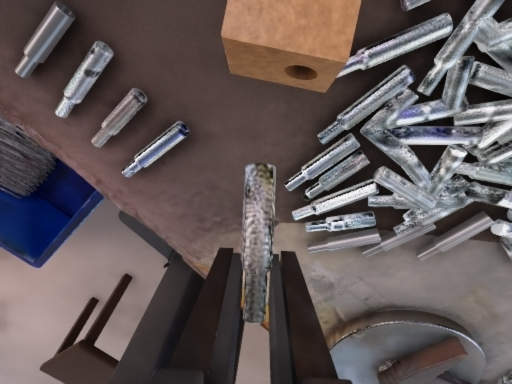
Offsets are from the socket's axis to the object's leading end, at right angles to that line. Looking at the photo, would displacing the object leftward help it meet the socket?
No

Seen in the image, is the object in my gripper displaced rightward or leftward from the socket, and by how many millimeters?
Leftward, 5.8 mm

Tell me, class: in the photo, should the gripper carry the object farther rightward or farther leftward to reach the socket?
It should carry it farther rightward.

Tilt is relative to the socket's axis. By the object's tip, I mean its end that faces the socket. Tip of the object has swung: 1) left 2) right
1

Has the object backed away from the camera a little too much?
No

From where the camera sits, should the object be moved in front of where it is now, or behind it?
behind

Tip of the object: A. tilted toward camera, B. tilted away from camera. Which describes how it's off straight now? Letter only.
B

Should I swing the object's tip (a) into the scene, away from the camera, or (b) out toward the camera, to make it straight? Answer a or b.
b
